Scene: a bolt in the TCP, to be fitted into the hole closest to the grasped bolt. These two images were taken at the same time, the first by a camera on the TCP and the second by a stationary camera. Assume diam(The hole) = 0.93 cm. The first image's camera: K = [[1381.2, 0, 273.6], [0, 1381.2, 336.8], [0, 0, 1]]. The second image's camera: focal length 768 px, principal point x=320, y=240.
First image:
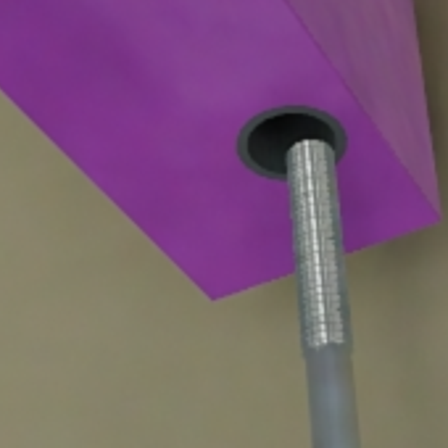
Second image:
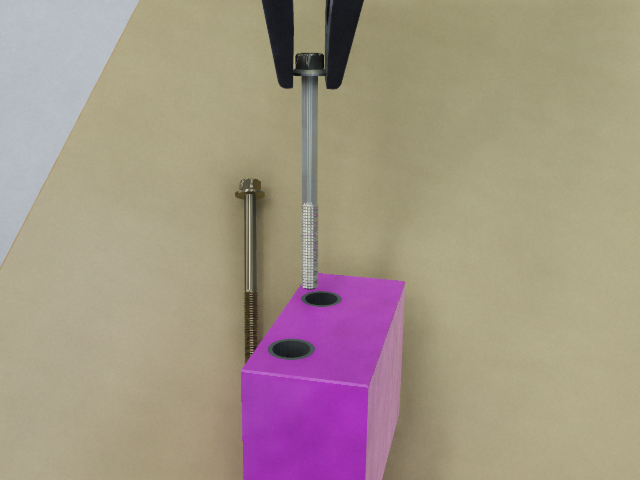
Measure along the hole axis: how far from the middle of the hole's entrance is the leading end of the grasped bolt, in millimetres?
3.9 mm
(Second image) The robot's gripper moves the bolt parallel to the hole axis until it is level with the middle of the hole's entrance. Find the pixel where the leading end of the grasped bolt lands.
x=309, y=300
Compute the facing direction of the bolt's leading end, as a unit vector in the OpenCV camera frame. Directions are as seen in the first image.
[-0.05, -0.83, 0.55]
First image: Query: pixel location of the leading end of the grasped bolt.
x=309, y=151
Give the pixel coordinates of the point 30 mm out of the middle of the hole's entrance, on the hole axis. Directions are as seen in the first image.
x=305, y=389
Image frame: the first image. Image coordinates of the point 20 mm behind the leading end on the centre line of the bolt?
x=324, y=315
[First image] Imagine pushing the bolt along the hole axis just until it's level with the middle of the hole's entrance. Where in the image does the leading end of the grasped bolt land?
x=307, y=122
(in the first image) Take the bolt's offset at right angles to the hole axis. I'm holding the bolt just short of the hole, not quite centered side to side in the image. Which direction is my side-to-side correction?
Leftward.
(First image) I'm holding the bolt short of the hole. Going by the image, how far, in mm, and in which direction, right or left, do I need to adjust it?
1.8 mm, left
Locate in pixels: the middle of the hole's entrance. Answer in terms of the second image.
x=321, y=298
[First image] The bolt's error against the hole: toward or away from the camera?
Toward
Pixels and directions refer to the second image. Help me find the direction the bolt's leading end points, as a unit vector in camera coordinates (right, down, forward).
[0.00, 0.96, 0.30]
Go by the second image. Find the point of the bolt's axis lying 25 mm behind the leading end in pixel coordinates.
x=309, y=201
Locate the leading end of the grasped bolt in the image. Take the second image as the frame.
x=309, y=287
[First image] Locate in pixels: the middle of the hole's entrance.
x=291, y=144
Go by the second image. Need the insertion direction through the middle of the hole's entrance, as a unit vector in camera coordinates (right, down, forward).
[-0.01, 0.95, 0.32]
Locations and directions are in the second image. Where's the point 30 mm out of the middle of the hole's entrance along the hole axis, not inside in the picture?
x=322, y=196
